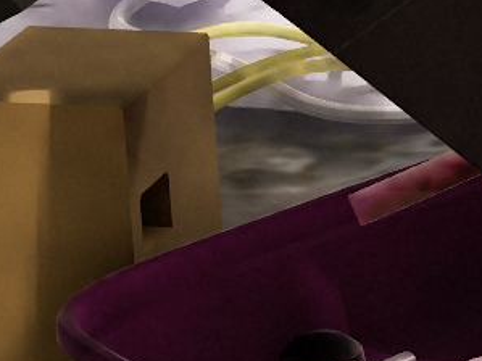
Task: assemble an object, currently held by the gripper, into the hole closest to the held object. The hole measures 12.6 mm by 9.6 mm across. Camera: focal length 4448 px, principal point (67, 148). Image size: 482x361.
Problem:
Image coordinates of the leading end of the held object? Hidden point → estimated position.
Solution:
(358, 209)
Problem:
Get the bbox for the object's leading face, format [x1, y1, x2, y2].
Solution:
[347, 193, 368, 226]
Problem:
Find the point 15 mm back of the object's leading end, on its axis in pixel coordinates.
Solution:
(448, 170)
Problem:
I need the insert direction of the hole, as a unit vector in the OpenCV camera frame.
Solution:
[-0.93, -0.05, 0.37]
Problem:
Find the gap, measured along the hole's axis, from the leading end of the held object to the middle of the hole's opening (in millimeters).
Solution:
32.9 mm
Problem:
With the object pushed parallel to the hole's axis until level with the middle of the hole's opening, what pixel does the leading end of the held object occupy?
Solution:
(156, 198)
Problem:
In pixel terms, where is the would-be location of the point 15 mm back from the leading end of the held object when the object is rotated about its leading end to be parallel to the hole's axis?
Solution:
(452, 214)
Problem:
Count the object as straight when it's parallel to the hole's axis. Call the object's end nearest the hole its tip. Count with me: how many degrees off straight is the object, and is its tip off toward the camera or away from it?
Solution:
7.8 degrees, toward the camera.
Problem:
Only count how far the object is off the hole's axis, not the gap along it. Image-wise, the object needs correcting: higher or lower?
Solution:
Lower
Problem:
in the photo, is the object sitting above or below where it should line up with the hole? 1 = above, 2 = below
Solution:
1
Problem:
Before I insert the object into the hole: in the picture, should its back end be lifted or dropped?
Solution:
Dropped
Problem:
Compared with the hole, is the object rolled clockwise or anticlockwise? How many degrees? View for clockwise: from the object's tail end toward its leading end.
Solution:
clockwise, 14.4°
